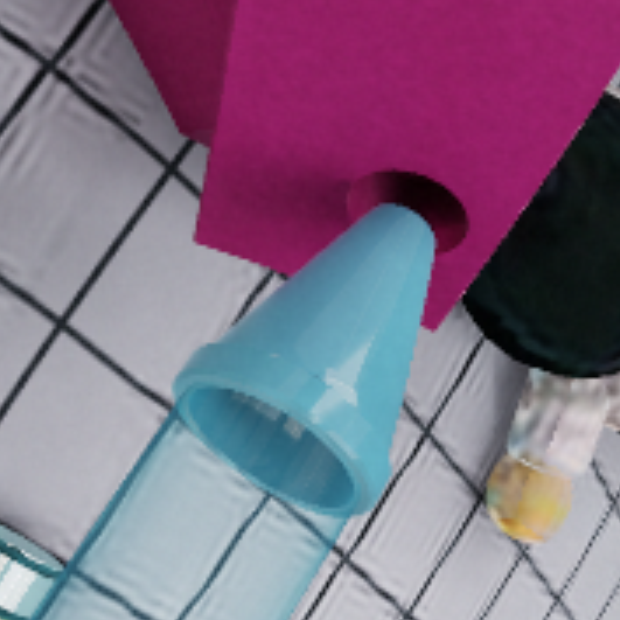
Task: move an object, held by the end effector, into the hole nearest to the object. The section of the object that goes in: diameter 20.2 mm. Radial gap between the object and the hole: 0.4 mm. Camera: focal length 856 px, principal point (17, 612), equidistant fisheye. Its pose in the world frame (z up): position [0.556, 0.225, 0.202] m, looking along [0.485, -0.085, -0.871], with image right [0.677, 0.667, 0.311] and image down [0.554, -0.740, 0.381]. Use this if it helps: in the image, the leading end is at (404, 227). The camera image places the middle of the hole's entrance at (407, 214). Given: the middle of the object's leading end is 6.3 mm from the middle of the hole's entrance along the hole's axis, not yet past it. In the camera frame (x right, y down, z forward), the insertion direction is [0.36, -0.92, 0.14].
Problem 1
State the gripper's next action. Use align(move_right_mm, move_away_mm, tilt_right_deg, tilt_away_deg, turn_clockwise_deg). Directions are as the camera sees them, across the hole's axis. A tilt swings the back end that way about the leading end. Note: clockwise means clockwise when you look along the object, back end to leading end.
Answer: align(0.0, 3.8, 14, -1, 0)
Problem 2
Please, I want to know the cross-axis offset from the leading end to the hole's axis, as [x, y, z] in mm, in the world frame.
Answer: [2.9, -0.4, -2.5]
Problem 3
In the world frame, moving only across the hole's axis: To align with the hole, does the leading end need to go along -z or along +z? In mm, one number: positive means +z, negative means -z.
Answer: -2.5
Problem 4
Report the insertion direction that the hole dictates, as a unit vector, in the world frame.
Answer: [-0.20, 0.91, -0.36]
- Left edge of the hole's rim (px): (346, 199)
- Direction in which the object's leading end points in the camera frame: [0.56, -0.82, 0.06]
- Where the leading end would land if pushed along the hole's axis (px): (409, 200)
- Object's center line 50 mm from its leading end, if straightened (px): (335, 505)
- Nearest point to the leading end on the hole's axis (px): (401, 242)
